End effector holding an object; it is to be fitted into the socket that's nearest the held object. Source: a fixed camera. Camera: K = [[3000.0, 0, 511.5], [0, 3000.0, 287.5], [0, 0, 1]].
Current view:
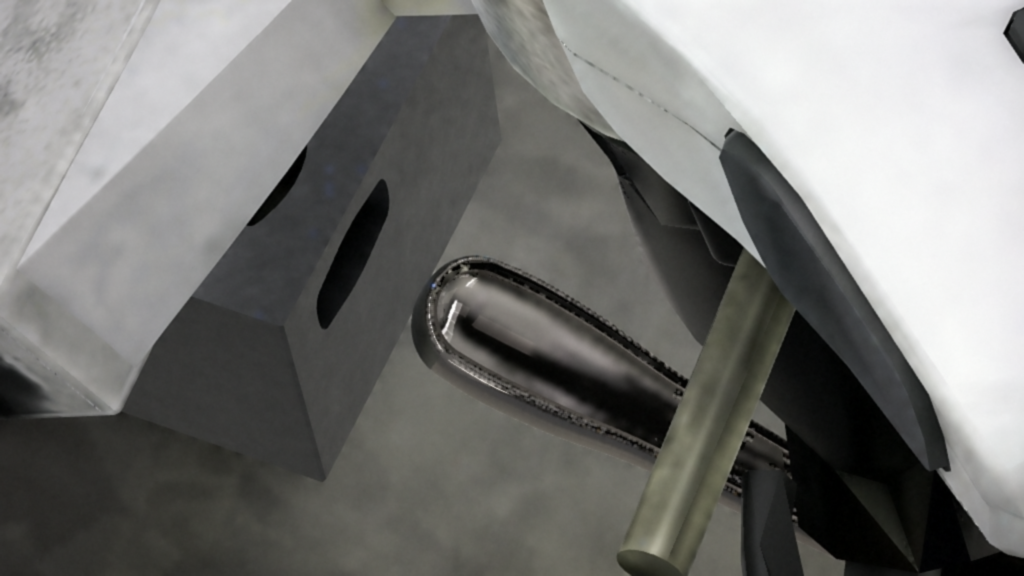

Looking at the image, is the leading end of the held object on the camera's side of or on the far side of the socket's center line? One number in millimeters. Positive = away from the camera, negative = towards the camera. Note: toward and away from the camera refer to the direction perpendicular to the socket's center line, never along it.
-2
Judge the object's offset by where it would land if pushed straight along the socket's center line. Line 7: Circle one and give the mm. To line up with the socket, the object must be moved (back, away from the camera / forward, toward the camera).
Back, away from the camera, 2 mm
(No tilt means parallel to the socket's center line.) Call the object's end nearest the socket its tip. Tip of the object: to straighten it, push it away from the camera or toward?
Away
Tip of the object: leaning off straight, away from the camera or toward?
Toward
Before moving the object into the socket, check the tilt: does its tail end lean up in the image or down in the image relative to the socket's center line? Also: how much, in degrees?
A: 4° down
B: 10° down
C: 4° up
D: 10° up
B
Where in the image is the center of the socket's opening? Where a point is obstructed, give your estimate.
(353, 254)
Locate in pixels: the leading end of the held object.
(420, 291)
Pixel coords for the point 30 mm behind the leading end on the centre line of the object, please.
(601, 389)
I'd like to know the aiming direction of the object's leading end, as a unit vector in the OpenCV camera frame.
[-0.88, -0.47, -0.08]
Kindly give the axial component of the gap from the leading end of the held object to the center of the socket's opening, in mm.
12 mm
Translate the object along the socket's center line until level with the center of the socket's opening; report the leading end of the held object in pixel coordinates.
(344, 266)
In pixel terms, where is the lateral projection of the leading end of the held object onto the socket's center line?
(428, 278)
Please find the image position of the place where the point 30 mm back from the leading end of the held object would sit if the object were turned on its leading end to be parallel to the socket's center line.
(611, 354)
